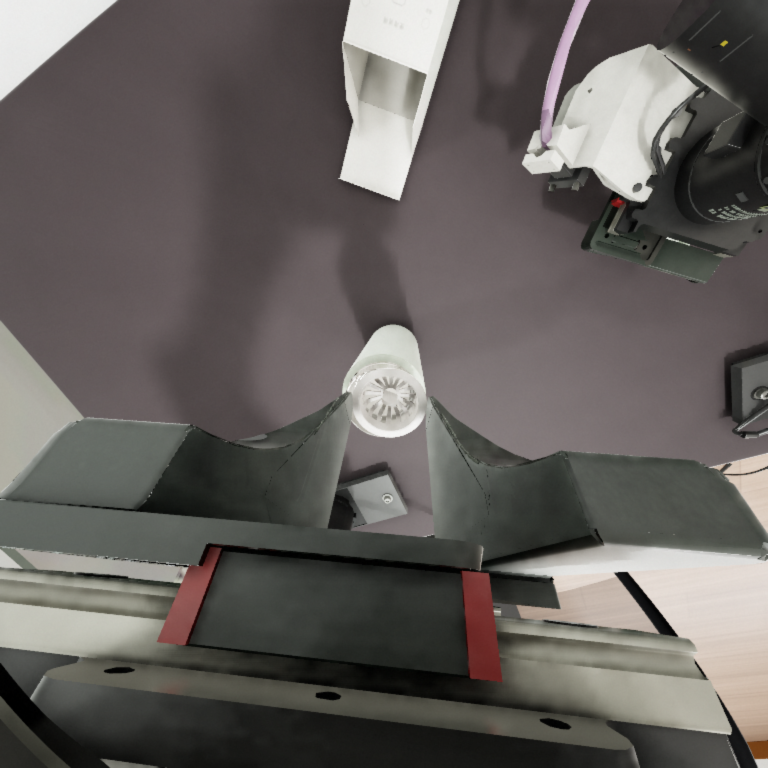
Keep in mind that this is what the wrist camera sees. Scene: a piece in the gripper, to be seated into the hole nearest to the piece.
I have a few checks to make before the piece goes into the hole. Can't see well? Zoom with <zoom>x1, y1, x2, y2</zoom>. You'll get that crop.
<zoom>300, 310, 470, 480</zoom>
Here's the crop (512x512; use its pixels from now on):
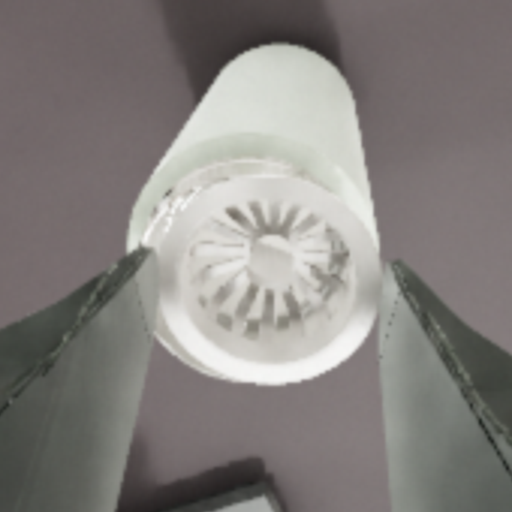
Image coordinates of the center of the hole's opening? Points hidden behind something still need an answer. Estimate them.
[245, 284]
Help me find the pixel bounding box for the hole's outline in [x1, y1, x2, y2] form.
[139, 181, 353, 378]
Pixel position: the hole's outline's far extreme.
[229, 376]
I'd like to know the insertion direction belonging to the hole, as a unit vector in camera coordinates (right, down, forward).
[0.08, -0.34, 0.94]
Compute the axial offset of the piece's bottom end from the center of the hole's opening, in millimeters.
9
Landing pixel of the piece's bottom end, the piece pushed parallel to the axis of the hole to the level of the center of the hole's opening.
[275, 234]
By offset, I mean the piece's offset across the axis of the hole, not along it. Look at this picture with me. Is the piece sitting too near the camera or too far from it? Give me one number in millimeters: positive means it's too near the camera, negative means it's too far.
+13 mm
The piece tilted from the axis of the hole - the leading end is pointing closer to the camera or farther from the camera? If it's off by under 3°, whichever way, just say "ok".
ok
